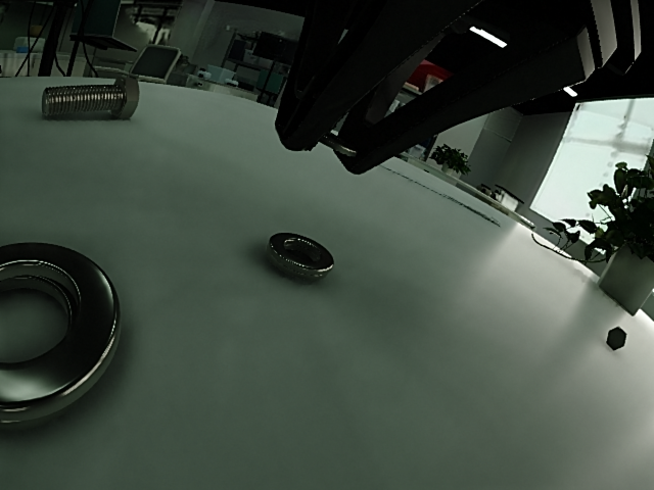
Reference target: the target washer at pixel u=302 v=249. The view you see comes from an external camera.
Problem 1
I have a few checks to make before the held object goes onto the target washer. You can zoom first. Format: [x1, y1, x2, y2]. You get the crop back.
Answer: [200, 80, 460, 340]
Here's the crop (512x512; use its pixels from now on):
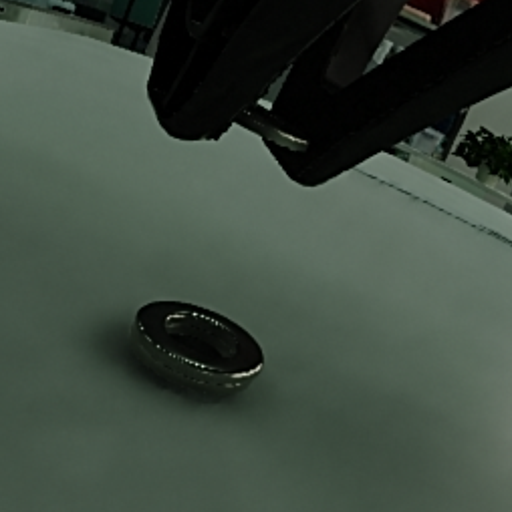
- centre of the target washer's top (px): (201, 333)
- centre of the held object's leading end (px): (245, 118)
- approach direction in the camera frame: [-0.37, 0.84, 0.39]
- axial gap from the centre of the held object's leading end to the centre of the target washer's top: 30 mm
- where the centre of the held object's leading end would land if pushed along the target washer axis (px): (175, 295)
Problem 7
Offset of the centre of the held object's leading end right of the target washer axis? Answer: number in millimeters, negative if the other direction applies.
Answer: -6
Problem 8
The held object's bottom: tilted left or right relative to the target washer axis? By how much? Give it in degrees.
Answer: left, 6.9°
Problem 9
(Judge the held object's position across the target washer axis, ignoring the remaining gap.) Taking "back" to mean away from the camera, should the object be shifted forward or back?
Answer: forward
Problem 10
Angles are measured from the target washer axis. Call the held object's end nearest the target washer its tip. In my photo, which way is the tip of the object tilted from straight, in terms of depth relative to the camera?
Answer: Away from the camera
